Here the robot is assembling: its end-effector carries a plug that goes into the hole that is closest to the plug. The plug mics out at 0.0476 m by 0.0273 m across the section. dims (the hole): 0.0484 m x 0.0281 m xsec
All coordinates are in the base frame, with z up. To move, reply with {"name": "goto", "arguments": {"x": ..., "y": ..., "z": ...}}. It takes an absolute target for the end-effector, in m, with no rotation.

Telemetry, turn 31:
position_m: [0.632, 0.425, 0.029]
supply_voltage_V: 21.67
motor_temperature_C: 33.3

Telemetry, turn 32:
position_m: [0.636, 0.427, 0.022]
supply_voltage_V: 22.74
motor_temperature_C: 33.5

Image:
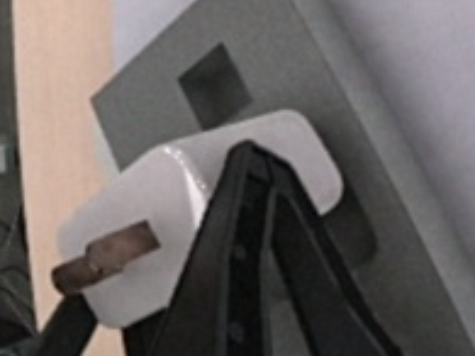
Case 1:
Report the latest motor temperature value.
33.5 C
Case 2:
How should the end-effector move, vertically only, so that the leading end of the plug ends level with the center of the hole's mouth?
{"name": "goto", "arguments": {"x": 0.636, "y": 0.427, "z": 0.016}}
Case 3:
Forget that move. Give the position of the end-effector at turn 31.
[0.632, 0.425, 0.029]
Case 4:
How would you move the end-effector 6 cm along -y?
{"name": "goto", "arguments": {"x": 0.636, "y": 0.367, "z": 0.022}}
